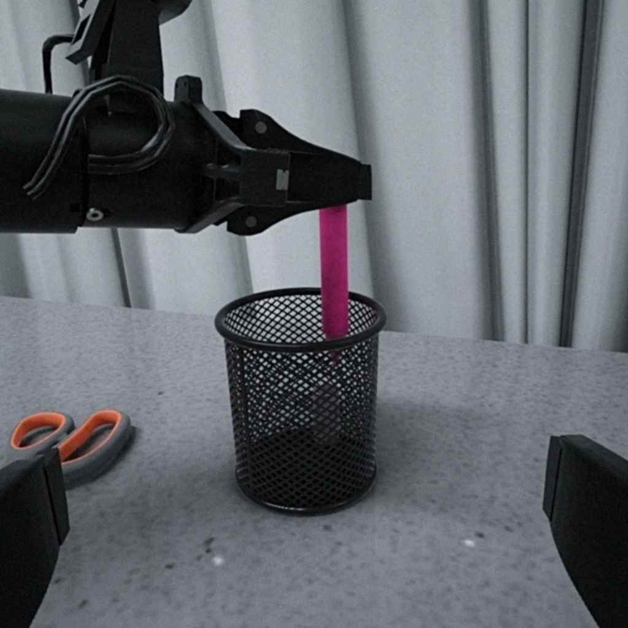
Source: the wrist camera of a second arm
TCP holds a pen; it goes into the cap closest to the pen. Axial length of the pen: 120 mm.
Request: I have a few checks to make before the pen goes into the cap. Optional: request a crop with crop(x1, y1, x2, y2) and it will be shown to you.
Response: crop(290, 320, 390, 420)
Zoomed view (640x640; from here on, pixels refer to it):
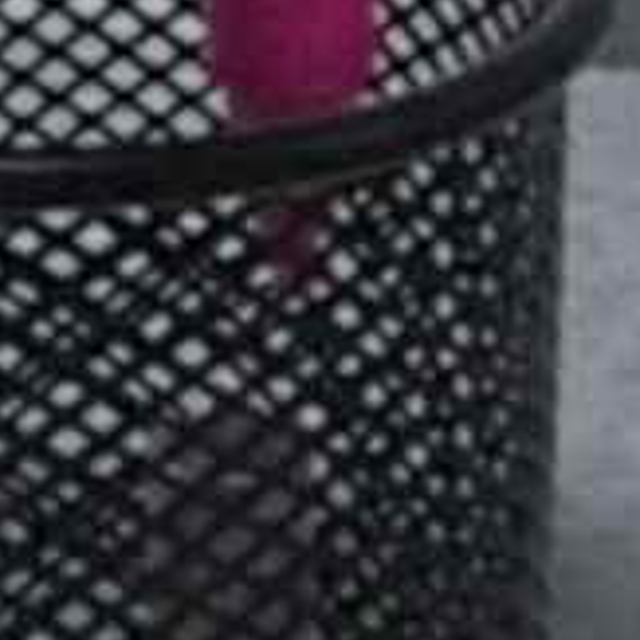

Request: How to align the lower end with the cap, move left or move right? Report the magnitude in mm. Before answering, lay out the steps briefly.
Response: Lower end at [296, 295], cap at [228, 444]
Gap along the axis ≈ 17.6 mm
Pushed straight in, it lands at [298, 464]
Its miss has a component of 70.0 px right
Scale that way ≈ 10.47 px/mm
Offset = 70.0 / 10.47 = 6.7 mm
Answer: 6.7 mm left

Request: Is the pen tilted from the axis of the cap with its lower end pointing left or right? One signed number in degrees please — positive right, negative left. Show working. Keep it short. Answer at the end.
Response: Lower end at [296, 295]
20 mm back along its center line: [292, 96]
If it were straight, that would be at [294, 96]
The difference has a component of 2.5 px left
At about 10.92 px/mm, that's 2.5 / 10.92 = 0.2 mm
Its upper end leans asin(0.2 / 20) = 1° that way, so its lower end points right
Answer: 1

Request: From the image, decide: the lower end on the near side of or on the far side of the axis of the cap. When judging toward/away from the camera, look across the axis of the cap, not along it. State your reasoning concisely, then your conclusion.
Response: Lower end at [296, 295], cap at [228, 444]
Gap along the axis ≈ 17.6 mm
Pushed straight in, it lands at [298, 464]
Its miss has a component of 20.3 px to the near side
Scale that way ≈ 4.85 px/mm
Offset = 20.3 / 4.85 = 4.2 mm
Answer: near side

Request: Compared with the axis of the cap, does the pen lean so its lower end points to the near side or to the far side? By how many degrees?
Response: 0 degrees

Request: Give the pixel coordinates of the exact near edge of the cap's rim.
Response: [228, 479]

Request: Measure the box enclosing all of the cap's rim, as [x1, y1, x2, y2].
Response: [154, 410, 303, 479]

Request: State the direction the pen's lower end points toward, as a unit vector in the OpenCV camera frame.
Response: [0.03, 0.94, 0.33]

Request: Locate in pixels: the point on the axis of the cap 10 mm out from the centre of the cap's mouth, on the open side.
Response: [226, 350]

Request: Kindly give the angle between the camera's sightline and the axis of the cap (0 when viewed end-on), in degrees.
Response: 63
